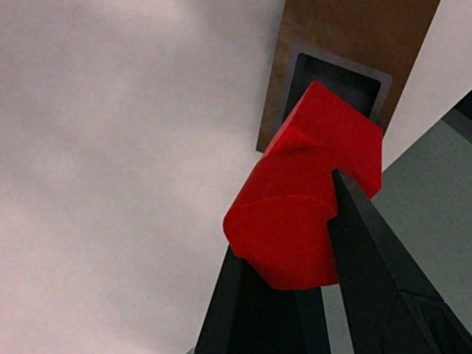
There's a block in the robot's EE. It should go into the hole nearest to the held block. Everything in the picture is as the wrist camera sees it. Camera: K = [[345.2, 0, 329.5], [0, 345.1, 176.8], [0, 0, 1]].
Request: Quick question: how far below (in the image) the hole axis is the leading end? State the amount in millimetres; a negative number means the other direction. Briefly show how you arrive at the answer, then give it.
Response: Leading end at [325, 135], hole at [327, 107]
Gap along the axis ≈ 5.5 mm
Pushed straight in, it lands at [328, 130]
Its miss has a component of 23.1 px toward the bottom of the picture
Scale that way ≈ 2.51 px/mm
Offset = 23.1 / 2.51 = 9.2 mm
Final answer: 9.2
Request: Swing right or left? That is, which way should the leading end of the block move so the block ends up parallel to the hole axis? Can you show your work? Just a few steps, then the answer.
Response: Leading end at [325, 135]
50 mm back along its center line: [297, 223]
If it were straight, that would be at [277, 209]
The difference has a component of 18.9 px right
At about 3.79 px/mm, that's 18.9 / 3.79 = 5.0 mm
Its tail end leans asin(5.0 / 50) = 6° that way, so its leading end points left
Final answer: Right
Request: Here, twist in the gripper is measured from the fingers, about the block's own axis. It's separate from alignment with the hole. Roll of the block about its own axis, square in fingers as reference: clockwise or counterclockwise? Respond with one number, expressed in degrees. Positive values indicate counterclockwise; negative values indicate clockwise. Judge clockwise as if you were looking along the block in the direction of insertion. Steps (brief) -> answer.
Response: Across its leading end, its midline runs from [291, 111] to [357, 158]
Square in the fingers, that would run from [301, 102] to [347, 166]
So it's rolled about 21° counterclockwise
Final answer: 21
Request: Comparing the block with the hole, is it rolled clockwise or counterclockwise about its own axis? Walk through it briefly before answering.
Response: Across its leading end, its midline runs from [291, 111] to [357, 158]
Matched to the hole, that would run from [286, 123] to [364, 148]
So it's rolled about 19° clockwise
Final answer: Clockwise
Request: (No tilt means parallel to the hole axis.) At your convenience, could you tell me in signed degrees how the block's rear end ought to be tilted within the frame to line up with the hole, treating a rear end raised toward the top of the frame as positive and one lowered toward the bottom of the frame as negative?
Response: +5°
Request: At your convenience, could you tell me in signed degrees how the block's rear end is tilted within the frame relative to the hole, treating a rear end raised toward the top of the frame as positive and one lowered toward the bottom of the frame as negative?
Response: -5°
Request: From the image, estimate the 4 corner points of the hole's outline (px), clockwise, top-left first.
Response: [298, 51], [382, 81], [353, 157], [280, 129]
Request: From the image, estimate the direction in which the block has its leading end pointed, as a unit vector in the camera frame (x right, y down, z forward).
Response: [0.13, -0.55, 0.83]
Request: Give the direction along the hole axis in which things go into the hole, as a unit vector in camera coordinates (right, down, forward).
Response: [0.23, -0.47, 0.85]
